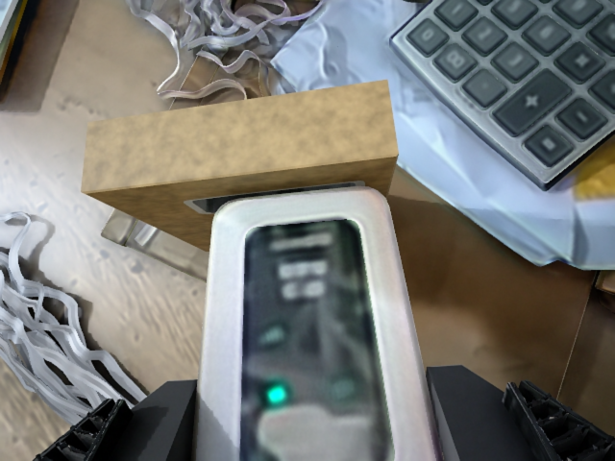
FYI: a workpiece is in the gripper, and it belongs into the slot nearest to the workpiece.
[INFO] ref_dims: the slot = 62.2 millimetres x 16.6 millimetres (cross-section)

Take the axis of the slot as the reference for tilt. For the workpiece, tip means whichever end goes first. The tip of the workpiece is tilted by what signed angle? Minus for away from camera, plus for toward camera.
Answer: -13°
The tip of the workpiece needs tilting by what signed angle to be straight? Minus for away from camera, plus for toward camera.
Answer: +13°
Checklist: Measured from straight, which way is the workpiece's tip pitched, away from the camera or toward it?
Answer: The tip is pitched 13° away from the camera.
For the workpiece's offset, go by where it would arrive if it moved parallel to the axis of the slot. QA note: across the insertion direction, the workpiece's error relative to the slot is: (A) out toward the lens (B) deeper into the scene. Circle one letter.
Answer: A
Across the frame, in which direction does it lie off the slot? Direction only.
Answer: right
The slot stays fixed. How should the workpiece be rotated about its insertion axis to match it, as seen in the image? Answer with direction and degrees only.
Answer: counterclockwise 2 degrees
